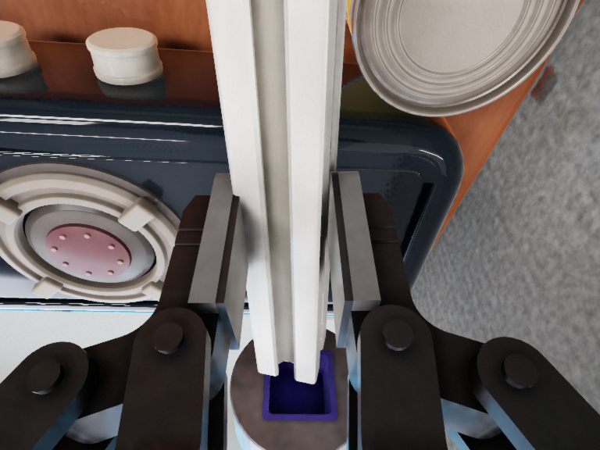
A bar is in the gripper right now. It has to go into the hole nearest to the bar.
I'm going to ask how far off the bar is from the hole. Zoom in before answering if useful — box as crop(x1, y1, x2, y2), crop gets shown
crop(90, 100, 440, 450)
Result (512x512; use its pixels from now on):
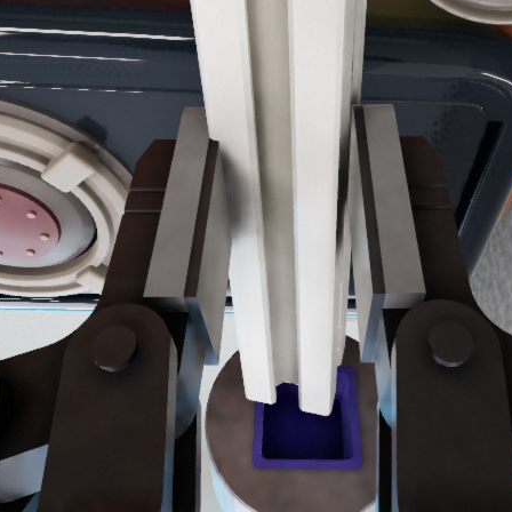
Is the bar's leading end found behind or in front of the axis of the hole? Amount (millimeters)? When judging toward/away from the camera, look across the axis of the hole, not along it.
Behind, 6.5 mm
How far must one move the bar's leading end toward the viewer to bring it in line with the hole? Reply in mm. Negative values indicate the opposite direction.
6.5
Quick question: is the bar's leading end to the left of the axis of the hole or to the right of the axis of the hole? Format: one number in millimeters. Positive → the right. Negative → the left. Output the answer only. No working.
-3.9
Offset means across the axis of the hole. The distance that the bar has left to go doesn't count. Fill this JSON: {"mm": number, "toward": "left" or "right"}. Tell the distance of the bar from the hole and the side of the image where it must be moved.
{"mm": 3.9, "toward": "right"}
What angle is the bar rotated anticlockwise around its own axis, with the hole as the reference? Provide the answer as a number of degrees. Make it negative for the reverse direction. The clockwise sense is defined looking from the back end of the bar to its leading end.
-14
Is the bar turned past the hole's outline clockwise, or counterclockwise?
clockwise
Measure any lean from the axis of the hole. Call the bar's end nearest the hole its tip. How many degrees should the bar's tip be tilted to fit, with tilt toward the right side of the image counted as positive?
-5°
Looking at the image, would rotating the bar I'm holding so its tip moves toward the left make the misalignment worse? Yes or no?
No
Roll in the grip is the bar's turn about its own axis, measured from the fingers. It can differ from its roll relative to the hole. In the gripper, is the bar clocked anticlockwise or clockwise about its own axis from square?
Clockwise
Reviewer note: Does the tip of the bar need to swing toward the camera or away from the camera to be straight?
The tip needs to swing 5° away from the camera.
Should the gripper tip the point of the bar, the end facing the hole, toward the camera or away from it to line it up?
Away from it
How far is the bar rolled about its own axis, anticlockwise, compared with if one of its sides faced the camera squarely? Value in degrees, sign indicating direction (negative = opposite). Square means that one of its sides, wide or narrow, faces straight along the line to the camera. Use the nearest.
-15
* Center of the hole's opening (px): (306, 413)
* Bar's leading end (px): (297, 368)
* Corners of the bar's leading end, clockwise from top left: (268, 326), (345, 341), (330, 416), (243, 398)
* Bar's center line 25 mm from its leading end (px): (295, 305)
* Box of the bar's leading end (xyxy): [243, 326, 345, 416]
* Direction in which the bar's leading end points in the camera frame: [0.01, 0.77, 0.63]
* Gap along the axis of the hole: 10.2 mm
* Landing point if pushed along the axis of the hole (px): (295, 386)
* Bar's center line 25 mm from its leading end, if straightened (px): (303, 314)
